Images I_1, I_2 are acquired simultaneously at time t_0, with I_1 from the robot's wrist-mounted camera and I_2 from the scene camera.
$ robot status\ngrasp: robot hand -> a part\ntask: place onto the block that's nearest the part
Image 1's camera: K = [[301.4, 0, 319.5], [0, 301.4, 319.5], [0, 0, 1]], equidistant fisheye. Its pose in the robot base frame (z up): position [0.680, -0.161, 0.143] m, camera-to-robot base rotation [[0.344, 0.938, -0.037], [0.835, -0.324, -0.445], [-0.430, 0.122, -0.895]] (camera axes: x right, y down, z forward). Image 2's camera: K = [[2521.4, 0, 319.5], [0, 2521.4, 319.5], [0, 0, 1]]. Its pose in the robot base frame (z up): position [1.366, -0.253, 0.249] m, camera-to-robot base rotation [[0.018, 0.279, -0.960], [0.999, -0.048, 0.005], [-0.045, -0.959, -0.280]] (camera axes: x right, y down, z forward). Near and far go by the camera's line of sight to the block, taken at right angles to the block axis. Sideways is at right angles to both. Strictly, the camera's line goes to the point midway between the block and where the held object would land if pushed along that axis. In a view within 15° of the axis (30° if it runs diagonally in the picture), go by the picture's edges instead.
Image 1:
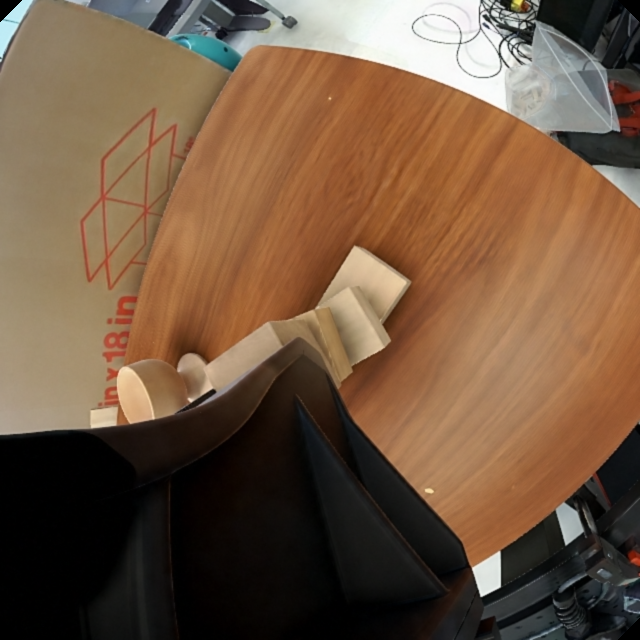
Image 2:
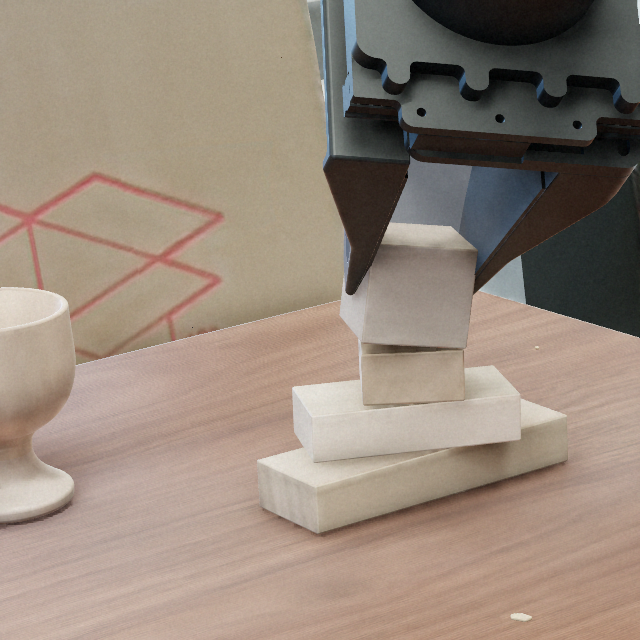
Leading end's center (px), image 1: x=291, y=370
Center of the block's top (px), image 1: x=295, y=356
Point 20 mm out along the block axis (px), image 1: x=265, y=370
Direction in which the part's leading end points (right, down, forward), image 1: [0.30, -0.04, 0.95]
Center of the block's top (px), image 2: x=409, y=337
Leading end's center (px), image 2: x=401, y=332
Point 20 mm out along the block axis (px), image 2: x=407, y=268
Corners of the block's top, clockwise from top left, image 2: x=356, y=325, x=457, y=320, x=464, y=349, x=360, y=354
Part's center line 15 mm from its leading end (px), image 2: x=408, y=280
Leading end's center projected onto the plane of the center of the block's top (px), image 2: x=402, y=341
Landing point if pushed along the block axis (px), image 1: x=294, y=368

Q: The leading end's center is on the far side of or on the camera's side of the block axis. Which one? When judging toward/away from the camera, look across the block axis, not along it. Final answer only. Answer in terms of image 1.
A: Far side

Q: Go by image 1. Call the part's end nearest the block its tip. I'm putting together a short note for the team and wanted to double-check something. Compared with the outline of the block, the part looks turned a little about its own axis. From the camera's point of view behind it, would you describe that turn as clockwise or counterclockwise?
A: Counterclockwise

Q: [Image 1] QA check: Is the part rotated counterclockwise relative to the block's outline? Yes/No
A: Yes

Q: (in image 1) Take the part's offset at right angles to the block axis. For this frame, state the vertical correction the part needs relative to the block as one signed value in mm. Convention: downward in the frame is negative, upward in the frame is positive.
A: +3.9 mm

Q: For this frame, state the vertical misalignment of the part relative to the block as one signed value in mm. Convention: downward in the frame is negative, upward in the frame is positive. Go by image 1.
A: -3.9 mm

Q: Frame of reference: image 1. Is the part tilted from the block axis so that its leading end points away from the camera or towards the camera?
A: Away

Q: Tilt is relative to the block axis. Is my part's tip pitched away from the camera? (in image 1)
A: Yes.
